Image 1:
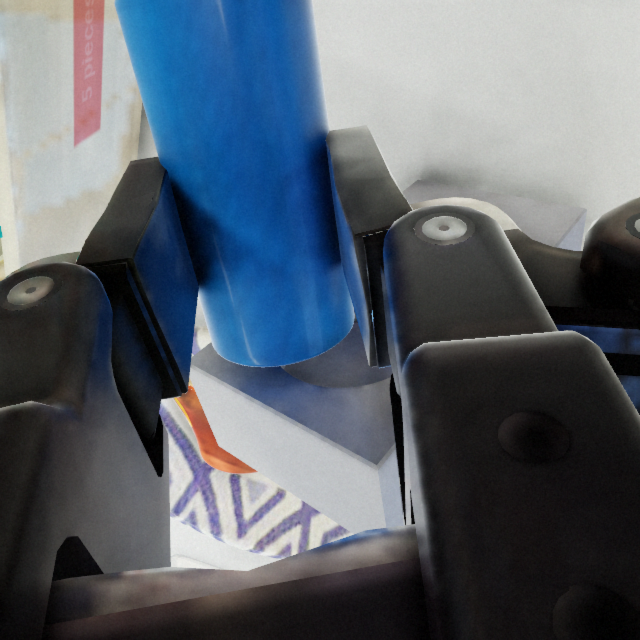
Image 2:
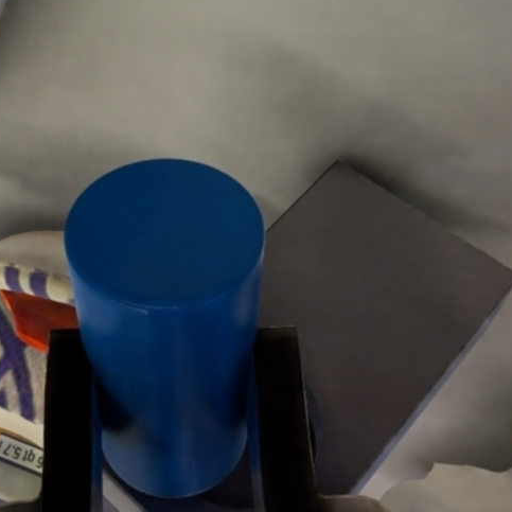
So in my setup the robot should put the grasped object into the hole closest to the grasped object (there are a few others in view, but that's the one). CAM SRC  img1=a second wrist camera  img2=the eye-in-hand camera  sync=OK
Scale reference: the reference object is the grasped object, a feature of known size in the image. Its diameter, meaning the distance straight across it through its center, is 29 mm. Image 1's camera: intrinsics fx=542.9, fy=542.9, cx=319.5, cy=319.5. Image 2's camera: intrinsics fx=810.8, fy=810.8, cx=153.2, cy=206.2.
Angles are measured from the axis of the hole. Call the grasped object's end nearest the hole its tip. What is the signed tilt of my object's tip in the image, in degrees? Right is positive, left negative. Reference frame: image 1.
-2°
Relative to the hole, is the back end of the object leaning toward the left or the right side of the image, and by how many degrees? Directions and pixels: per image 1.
Toward the right side, 2 degrees
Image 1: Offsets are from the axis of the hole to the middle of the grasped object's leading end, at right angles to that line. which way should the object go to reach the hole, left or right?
right
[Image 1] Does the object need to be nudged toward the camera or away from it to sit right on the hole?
Away from it
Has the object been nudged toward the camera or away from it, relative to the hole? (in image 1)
Toward it
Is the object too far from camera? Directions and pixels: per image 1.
No
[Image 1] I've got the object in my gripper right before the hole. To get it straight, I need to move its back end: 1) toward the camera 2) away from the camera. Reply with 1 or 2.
1
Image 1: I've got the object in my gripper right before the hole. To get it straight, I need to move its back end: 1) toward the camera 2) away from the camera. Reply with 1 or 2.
1
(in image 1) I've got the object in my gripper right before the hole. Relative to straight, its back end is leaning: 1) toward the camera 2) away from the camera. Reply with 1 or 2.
2
